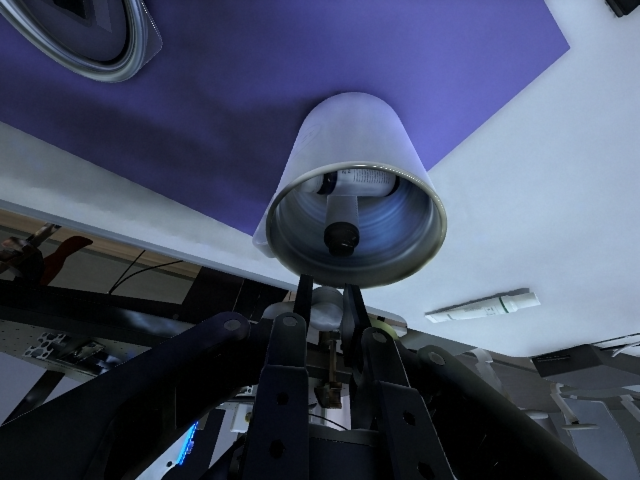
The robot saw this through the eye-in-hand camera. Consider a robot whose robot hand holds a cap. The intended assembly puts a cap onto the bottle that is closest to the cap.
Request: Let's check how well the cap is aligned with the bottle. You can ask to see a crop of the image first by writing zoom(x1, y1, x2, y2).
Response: zoom(250, 220, 390, 360)
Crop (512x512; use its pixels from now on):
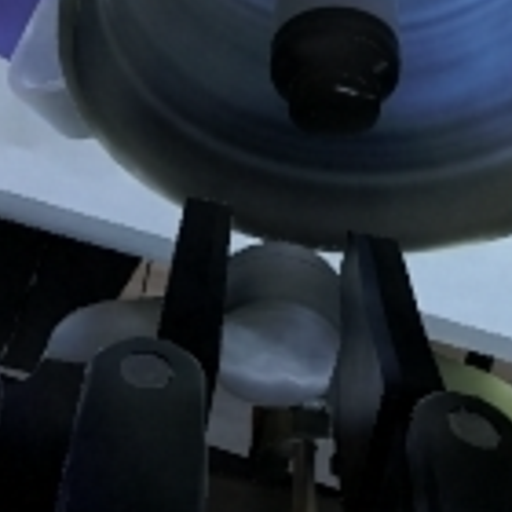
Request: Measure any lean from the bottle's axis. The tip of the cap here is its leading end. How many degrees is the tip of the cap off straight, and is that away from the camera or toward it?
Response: 21°, away from the camera
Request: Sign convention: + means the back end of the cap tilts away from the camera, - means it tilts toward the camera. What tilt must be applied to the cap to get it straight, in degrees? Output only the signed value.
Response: +21
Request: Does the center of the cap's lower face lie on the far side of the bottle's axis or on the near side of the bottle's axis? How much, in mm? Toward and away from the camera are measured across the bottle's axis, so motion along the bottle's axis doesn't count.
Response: far side, 11 mm
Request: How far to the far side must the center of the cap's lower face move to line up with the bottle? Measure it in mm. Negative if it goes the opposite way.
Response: -11
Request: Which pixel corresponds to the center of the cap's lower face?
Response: (275, 294)
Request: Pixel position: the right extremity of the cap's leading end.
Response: (342, 296)
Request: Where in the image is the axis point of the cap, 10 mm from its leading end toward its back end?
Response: (274, 340)
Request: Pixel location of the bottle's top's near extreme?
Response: (336, 79)
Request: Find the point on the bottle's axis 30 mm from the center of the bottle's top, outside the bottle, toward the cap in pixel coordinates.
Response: (331, 263)
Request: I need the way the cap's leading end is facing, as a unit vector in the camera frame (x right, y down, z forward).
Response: [0.04, -0.43, 0.90]
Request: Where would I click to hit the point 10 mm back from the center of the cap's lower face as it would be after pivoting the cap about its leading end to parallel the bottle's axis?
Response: (271, 354)
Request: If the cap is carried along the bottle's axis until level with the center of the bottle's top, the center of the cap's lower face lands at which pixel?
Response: (285, 148)
